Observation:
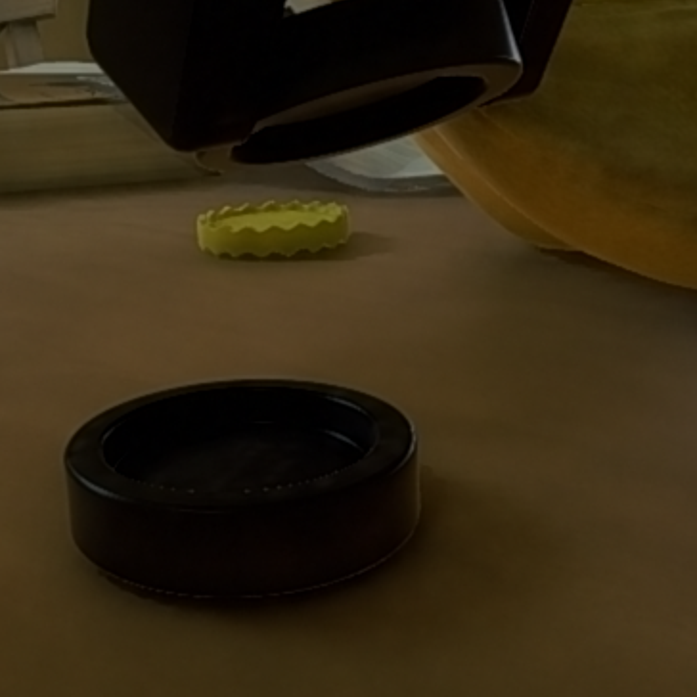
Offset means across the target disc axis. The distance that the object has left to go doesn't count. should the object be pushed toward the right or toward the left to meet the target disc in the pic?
toward the left
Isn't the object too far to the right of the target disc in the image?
Yes
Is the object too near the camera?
No
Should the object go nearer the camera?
Yes
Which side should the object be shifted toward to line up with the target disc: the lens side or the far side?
the lens side
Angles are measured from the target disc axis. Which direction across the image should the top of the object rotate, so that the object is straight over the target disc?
Right
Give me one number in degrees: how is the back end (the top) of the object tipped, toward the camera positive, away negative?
-17°
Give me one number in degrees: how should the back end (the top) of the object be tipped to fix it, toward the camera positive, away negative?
+17°
